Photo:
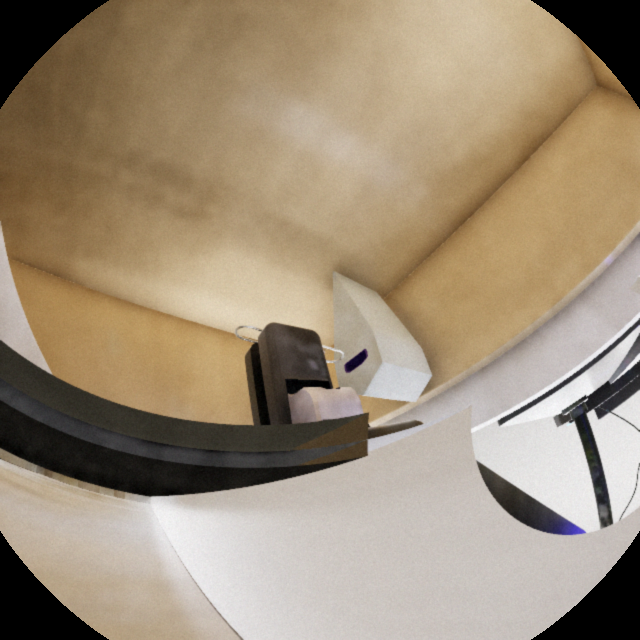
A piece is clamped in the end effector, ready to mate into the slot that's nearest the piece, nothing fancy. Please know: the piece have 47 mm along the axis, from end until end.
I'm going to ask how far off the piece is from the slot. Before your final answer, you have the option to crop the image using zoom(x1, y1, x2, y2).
zoom(300, 310, 400, 410)
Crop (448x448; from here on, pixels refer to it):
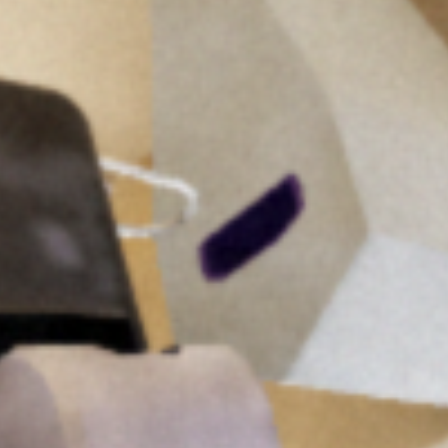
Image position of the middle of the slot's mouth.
(250, 232)
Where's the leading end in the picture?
(188, 219)
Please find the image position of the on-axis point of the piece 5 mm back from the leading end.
(147, 207)
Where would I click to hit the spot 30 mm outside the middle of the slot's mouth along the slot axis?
(5, 166)
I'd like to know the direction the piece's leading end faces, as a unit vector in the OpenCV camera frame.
[0.81, 0.30, 0.51]
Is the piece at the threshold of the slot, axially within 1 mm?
no
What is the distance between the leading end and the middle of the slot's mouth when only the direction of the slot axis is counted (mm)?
11.9
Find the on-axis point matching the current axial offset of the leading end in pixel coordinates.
(161, 209)
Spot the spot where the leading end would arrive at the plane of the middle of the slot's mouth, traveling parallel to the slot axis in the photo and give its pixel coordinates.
(277, 242)
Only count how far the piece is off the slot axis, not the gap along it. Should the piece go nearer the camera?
No
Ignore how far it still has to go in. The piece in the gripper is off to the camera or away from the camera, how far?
To the camera, 4.5 mm.
